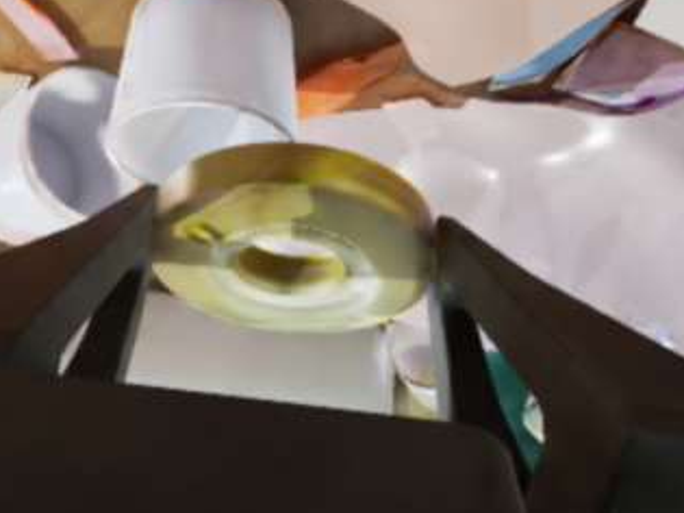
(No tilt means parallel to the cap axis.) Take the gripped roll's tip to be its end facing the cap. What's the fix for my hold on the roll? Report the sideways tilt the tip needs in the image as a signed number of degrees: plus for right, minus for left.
-4°
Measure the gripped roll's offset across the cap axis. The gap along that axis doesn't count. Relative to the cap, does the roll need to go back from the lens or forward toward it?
Back from the lens, 2.8 mm.
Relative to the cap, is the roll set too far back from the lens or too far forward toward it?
Too far forward toward the lens, 2.8 mm.
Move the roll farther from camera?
Yes
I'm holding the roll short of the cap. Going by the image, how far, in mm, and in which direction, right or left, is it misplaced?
20.0 mm, right
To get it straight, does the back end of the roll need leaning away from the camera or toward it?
Away from the camera
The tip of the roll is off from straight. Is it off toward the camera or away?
away
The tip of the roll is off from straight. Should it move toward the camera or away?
toward
